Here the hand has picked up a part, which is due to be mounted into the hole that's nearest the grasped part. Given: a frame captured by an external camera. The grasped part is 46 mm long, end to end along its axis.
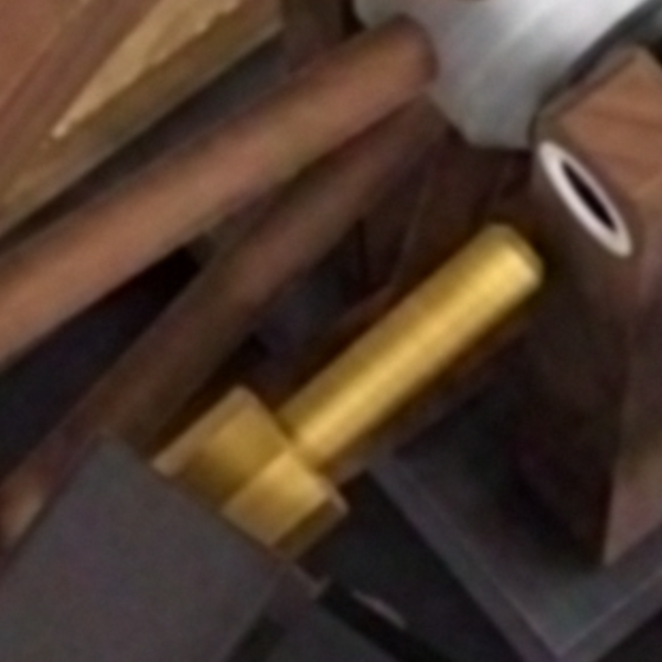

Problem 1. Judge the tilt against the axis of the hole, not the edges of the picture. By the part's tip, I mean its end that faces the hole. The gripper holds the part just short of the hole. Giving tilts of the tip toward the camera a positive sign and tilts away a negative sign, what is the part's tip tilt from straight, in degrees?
+9°

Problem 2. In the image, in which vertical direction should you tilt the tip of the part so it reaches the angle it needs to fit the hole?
Down
